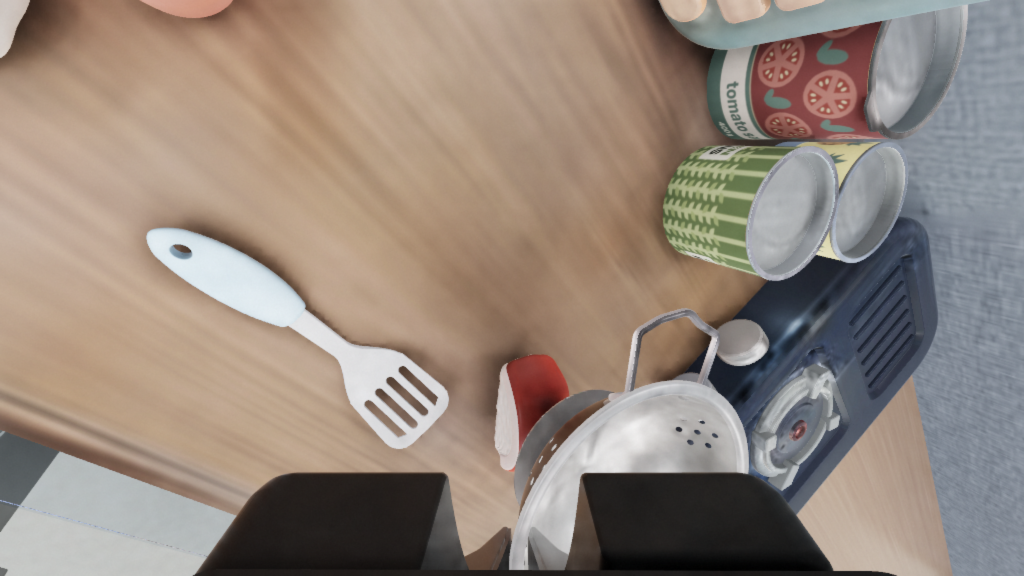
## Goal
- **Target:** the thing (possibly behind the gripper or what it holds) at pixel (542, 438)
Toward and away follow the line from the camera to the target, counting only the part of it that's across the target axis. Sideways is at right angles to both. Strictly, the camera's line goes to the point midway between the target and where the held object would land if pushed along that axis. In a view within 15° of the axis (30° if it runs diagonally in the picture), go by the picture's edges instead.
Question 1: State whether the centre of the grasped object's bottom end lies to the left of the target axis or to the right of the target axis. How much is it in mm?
right, 7 mm
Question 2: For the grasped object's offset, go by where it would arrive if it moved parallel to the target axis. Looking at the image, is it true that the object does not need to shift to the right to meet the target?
Yes
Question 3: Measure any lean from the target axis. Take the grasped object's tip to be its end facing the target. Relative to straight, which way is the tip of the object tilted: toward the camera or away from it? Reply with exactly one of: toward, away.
away
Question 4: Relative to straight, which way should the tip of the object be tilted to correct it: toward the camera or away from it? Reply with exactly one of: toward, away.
toward
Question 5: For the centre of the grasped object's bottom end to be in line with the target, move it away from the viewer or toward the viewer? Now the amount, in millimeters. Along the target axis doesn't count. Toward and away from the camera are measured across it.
away, 2 mm
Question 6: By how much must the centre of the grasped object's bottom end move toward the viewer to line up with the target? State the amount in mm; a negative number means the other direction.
-2
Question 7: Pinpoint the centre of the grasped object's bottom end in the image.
(580, 458)
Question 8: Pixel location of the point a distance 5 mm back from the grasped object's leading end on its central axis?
(587, 465)
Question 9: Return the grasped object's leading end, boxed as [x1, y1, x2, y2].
[512, 388, 638, 525]
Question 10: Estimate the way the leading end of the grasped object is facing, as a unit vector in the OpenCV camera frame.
[-0.42, -0.20, 0.88]
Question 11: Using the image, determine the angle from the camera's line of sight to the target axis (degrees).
48°
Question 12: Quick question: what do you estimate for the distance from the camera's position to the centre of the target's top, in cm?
20.8 cm
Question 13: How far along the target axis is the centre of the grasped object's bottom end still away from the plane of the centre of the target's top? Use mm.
23 mm
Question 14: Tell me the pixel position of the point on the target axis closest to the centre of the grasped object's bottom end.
(570, 472)
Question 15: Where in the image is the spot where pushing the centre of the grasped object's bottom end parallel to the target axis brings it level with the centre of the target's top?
(551, 426)
